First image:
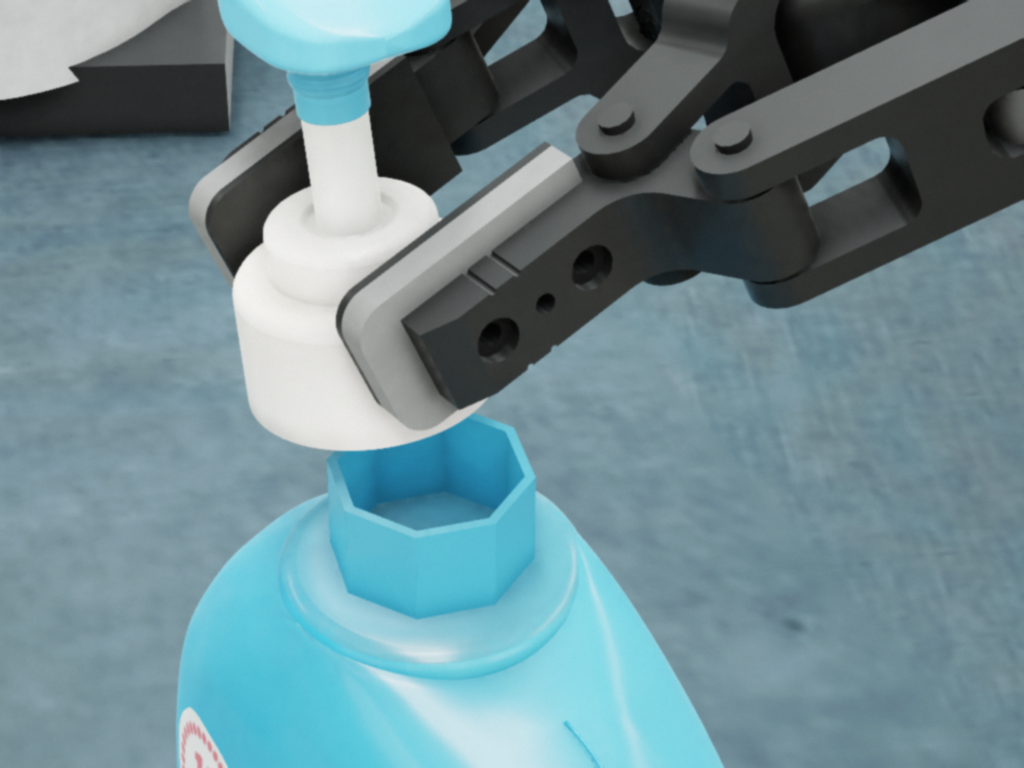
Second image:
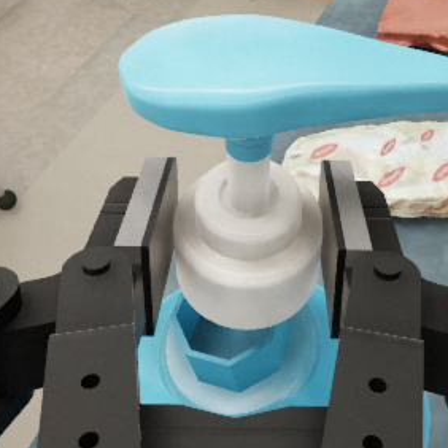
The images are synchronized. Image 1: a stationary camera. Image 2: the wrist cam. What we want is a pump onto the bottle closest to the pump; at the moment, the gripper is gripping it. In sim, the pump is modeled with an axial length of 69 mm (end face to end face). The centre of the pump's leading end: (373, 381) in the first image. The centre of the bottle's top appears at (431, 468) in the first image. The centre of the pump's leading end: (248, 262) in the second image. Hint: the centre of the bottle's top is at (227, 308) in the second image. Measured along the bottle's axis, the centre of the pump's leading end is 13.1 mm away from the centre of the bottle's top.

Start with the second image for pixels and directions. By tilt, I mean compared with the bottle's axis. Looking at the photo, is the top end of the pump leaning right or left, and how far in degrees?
Right, 9°

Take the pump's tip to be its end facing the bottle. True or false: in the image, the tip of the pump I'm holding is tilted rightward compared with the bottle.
False

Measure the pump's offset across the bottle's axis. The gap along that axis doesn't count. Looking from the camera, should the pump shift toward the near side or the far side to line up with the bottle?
Near side

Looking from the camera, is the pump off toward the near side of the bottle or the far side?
Far side

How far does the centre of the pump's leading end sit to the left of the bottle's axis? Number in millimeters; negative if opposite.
-8.4

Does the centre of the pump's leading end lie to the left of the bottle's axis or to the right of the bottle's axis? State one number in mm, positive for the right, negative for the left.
8.4
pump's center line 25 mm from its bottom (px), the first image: (350, 226)
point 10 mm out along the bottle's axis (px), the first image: (430, 414)
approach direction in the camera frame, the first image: [0.00, 0.78, 0.63]
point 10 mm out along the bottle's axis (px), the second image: (220, 288)
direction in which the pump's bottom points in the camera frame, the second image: [-0.03, 0.75, 0.66]
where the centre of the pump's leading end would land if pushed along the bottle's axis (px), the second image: (255, 289)
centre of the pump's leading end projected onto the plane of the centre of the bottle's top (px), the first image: (375, 452)

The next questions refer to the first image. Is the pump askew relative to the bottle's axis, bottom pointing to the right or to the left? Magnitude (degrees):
5 deg right

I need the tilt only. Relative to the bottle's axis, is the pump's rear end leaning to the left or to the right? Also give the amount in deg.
5 deg left

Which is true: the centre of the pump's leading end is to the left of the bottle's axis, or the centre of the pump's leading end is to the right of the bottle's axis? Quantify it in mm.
7.9 mm left

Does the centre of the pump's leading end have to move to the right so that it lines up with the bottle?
yes
